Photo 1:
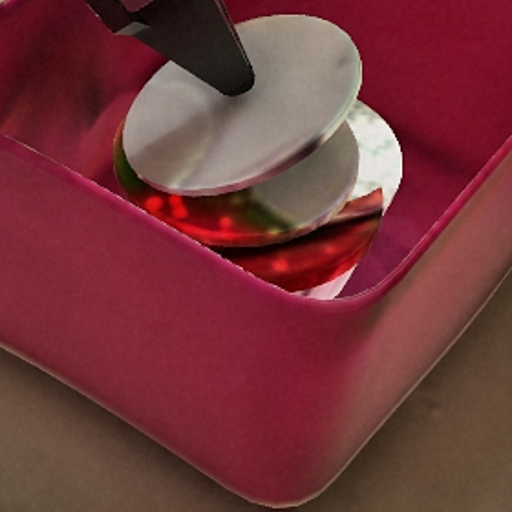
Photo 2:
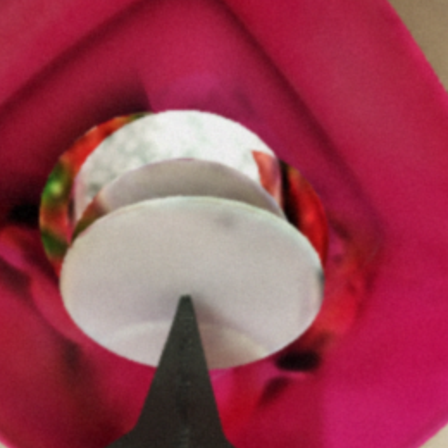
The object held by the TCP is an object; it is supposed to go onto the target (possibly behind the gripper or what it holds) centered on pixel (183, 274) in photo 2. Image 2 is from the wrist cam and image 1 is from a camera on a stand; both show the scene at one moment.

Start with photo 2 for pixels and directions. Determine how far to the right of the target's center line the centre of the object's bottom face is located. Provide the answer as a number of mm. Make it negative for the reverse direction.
1

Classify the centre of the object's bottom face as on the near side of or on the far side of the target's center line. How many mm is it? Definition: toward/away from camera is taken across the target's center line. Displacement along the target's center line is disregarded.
Near side, 1 mm

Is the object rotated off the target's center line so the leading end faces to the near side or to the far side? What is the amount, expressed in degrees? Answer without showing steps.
Near side, 21 degrees

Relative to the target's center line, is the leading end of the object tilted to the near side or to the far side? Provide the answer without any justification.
Near side
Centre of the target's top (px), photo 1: [236, 147]
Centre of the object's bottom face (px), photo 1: [242, 104]
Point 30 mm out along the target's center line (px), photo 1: [242, 35]
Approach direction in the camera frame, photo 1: [-0.04, 0.82, 0.57]
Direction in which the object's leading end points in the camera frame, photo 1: [0.36, 0.77, 0.52]
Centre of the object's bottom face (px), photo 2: [192, 296]
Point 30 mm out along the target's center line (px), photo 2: [200, 348]
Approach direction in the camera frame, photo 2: [-0.09, -0.12, 0.99]
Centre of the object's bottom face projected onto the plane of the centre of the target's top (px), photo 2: [185, 271]
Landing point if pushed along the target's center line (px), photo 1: [240, 148]
